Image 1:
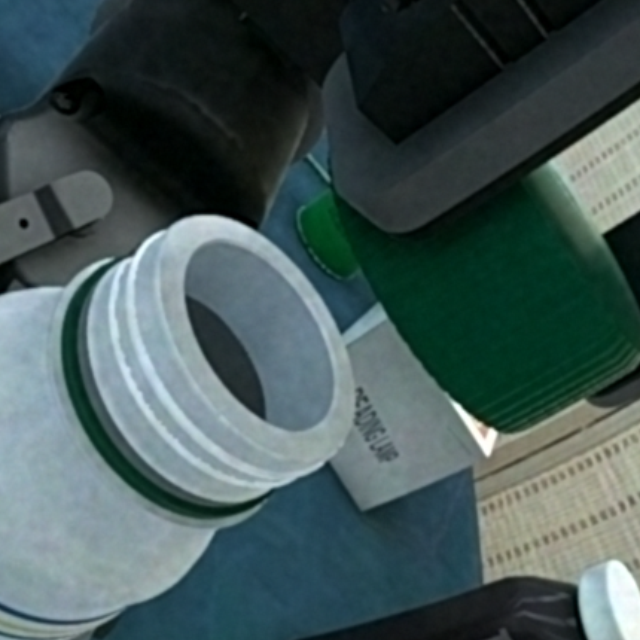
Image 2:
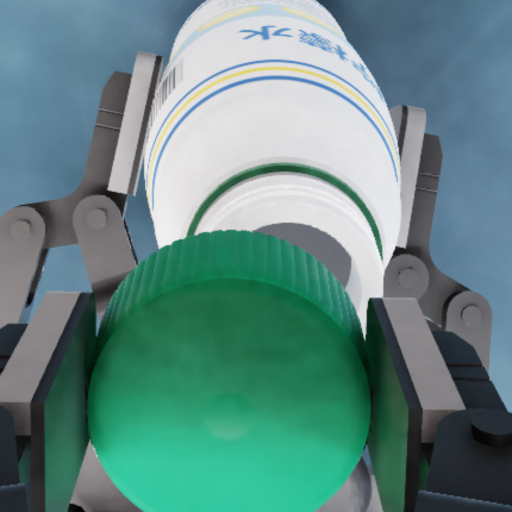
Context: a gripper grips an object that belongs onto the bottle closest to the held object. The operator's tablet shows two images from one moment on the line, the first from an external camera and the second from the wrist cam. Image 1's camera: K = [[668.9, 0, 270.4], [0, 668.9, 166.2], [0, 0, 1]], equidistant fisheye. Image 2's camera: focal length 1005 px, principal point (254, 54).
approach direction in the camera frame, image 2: [-0.02, -0.19, 0.98]
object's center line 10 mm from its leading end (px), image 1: (511, 230)
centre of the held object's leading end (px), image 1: (441, 275)
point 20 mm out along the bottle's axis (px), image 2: (293, 347)

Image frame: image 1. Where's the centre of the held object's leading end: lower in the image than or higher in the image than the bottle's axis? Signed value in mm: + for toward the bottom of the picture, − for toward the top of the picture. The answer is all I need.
+5.5

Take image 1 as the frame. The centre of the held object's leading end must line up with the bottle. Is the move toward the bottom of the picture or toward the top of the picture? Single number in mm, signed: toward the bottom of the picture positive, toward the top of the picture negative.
-5.5

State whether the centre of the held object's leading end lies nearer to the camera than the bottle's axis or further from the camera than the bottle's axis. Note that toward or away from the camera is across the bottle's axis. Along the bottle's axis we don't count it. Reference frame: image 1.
further

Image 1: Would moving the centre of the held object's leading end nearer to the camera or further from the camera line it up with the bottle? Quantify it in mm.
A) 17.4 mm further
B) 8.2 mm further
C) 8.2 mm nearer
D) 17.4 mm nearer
C
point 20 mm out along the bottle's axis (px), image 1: (399, 244)
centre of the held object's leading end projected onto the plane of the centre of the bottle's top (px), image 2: (231, 301)
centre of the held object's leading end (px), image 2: (230, 354)
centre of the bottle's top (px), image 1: (267, 331)
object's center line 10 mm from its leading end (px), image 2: (229, 387)
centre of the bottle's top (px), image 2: (286, 293)
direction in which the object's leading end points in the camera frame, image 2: [-0.01, -0.19, 0.98]
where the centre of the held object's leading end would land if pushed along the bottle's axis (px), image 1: (319, 351)
